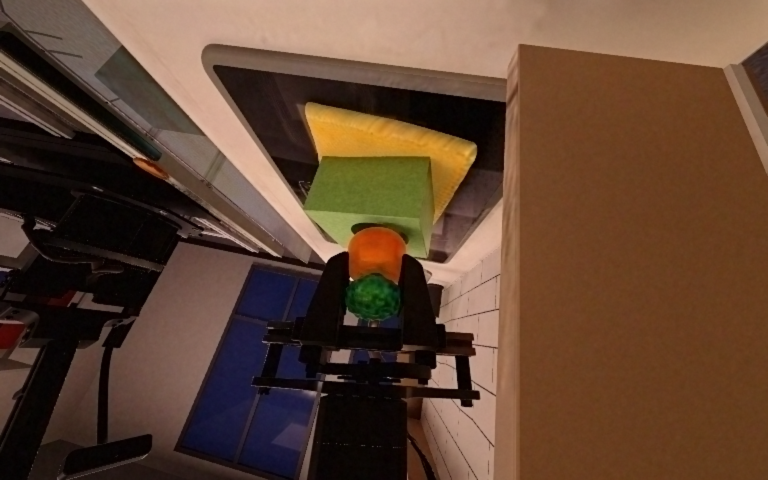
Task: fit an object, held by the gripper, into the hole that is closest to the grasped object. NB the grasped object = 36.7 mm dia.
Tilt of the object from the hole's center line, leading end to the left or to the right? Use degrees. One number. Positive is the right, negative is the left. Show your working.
Leading end at (377, 243)
30 mm back along its center line: (375, 284)
If it were straight, that would be at (367, 289)
The difference has a component of 6.5 px to the right
At about 1.72 px/mm, that's 6.5 / 1.72 = 3.8 mm
Its rear end leans asin(3.8 / 30) = 7° that way, so its leading end points to the left
Answer: -7
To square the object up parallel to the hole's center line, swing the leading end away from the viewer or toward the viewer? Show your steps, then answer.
If it were straight, the object would be seen about 71° from end-on
It's seen about 50° from end-on
Its rear end leans 71 - 50 = 21° toward the viewer, so its leading end points away from the viewer
Answer: toward
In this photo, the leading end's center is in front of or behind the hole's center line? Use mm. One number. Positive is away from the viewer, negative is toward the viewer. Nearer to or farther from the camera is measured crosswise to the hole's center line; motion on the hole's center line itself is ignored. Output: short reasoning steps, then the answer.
Leading end at (377, 243), hole at (379, 236)
Gap along the axis ≈ 8.2 mm
Pushed straight in, it lands at (380, 232)
Its miss has a component of 4.0 px toward the viewer
Scale that way ≈ 0.55 px/mm
Offset = 4.0 / 0.55 = 7.3 mm
Answer: -7.3
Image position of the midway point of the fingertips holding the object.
(376, 258)
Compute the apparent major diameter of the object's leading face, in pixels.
52
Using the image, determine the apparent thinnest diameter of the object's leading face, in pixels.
33
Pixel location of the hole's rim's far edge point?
(377, 245)
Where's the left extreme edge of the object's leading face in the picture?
(351, 240)
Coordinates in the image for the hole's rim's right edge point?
(408, 242)
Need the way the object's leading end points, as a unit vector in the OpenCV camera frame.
[0.03, -0.76, 0.65]
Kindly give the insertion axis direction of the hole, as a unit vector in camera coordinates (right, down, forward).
[0.21, -0.91, 0.35]
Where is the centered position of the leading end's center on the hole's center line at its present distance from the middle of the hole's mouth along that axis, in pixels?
(377, 247)
